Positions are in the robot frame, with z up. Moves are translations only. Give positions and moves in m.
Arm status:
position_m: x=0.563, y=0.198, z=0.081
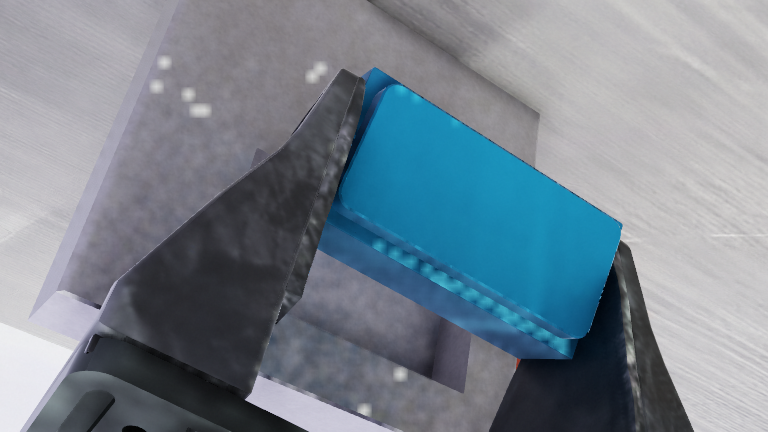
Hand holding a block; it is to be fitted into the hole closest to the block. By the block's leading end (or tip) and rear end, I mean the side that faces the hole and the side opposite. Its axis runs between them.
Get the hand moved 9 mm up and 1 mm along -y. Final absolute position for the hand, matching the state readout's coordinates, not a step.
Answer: x=0.563, y=0.197, z=0.090
